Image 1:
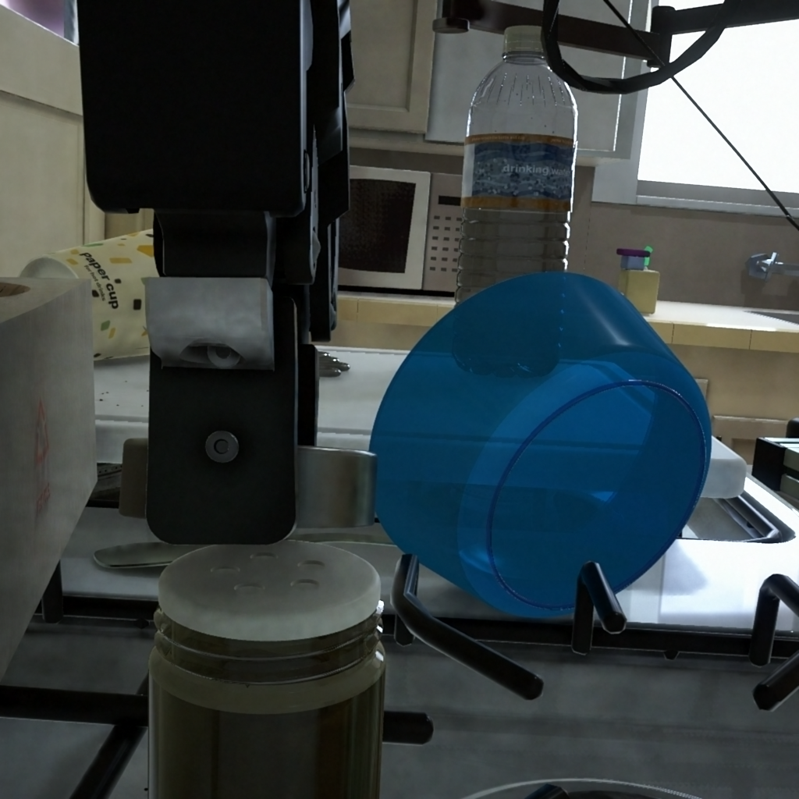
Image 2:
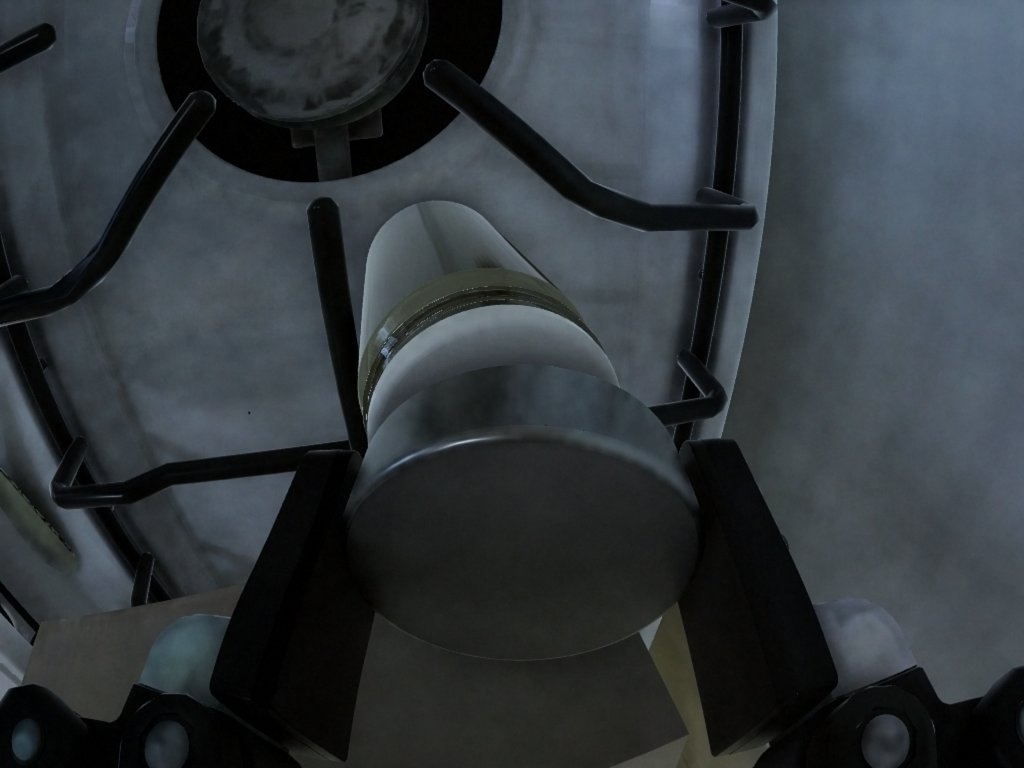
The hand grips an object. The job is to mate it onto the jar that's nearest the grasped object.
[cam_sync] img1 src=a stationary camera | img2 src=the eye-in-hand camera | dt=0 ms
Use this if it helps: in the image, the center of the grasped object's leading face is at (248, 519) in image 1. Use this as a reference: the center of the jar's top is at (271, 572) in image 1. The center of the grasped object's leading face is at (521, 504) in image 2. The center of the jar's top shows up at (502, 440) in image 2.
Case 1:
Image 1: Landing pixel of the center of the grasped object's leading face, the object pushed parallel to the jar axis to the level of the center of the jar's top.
(247, 571)
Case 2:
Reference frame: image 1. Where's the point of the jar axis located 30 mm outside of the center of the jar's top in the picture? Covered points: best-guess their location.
(276, 408)
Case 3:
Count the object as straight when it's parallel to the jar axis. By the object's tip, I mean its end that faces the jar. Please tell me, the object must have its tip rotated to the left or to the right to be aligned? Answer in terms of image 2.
To the left.
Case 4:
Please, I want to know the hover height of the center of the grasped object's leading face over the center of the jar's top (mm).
9.7 mm
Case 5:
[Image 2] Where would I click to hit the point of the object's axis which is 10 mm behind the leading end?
(522, 561)
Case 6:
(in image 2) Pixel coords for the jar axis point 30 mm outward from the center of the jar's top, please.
(570, 606)
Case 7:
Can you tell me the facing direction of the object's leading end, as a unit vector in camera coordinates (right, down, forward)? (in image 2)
[0.01, -0.51, 0.86]
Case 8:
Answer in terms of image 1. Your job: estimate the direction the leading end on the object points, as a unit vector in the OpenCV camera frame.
[-0.05, 1.00, -0.08]
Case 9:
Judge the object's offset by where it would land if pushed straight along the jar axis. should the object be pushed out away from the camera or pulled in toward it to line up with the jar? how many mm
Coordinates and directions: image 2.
pulled in toward the camera, 4.2 mm
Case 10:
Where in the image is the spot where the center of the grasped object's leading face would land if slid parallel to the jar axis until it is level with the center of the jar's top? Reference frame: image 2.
(505, 461)
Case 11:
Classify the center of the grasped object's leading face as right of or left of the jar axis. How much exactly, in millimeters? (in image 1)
left, 4.2 mm
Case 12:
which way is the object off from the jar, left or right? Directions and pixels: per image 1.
left
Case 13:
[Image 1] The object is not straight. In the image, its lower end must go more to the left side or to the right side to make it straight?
right
